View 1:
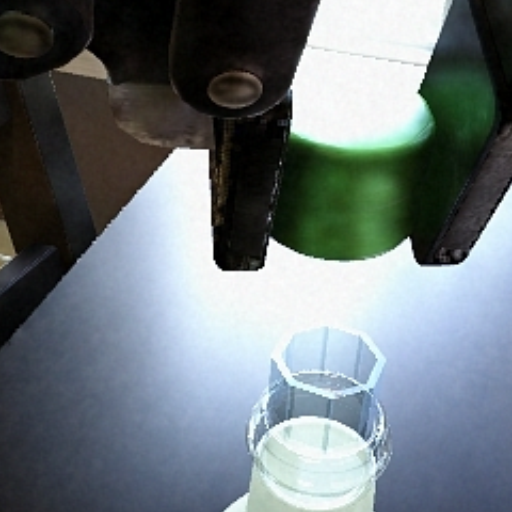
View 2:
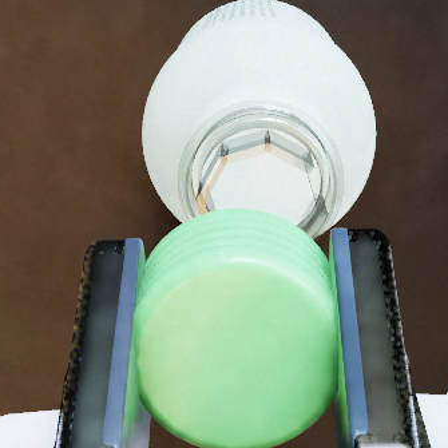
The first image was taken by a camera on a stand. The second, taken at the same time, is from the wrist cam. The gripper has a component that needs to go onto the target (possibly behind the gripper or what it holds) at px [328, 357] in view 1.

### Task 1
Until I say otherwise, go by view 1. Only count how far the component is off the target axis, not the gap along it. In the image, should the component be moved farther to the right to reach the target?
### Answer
Yes

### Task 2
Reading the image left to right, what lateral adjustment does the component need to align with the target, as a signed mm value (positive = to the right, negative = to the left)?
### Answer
+2.3 mm

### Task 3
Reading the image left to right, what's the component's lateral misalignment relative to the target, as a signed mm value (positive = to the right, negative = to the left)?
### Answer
-2.3 mm

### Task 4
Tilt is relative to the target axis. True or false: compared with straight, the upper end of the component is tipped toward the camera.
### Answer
True

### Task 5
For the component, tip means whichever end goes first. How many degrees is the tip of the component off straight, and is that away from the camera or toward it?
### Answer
5°, away from the camera

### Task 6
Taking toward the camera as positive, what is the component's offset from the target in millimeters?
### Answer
4.9 mm
